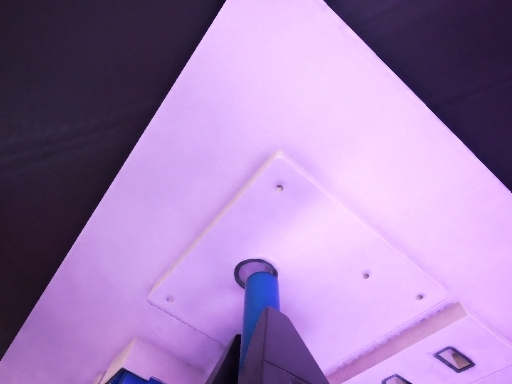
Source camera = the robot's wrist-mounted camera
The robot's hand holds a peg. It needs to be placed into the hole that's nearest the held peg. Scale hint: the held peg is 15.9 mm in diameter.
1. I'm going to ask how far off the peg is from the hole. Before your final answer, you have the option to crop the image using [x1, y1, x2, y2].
[200, 220, 300, 320]
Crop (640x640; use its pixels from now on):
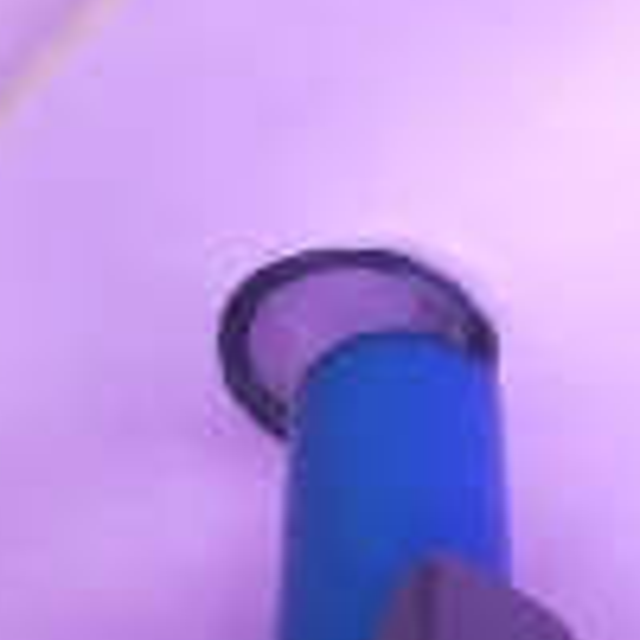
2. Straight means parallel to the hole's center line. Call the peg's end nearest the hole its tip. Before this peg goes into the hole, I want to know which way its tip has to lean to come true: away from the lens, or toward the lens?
Toward the lens
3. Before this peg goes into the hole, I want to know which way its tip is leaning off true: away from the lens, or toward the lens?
Away from the lens
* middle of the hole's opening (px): (356, 356)
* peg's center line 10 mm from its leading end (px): (397, 509)
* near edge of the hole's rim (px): (365, 269)
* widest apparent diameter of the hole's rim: 223 px
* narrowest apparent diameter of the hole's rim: 166 px
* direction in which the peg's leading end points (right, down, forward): [0.02, -0.40, 0.91]
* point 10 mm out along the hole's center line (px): (345, 454)
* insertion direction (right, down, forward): [0.08, -0.46, 0.89]
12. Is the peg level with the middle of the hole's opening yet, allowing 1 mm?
no
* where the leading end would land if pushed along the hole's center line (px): (401, 359)
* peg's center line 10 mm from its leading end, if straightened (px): (387, 516)
